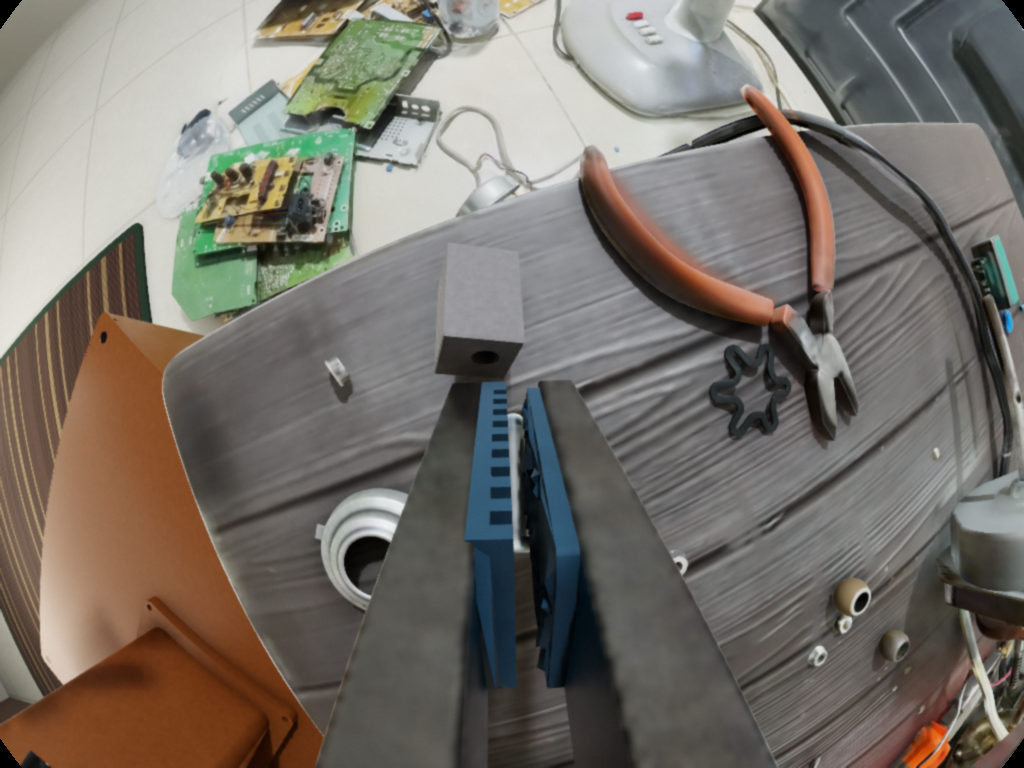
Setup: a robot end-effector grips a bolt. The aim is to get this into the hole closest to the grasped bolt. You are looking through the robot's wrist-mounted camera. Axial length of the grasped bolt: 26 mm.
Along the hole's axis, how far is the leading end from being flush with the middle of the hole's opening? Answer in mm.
5.7 mm

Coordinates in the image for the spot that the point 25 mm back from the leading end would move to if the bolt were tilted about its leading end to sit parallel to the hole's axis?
(518, 546)

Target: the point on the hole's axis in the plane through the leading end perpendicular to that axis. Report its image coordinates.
(485, 388)

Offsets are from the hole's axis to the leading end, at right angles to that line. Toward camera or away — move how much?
13.7 mm toward the camera.

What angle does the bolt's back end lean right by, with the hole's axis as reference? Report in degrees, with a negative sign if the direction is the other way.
-1

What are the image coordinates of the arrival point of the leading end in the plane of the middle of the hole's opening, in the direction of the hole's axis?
(511, 389)

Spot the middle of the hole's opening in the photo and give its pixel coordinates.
(485, 357)

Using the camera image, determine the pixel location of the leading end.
(512, 416)

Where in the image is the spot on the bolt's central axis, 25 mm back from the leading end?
(516, 546)

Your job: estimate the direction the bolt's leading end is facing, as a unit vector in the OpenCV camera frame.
[-0.03, -0.91, 0.42]
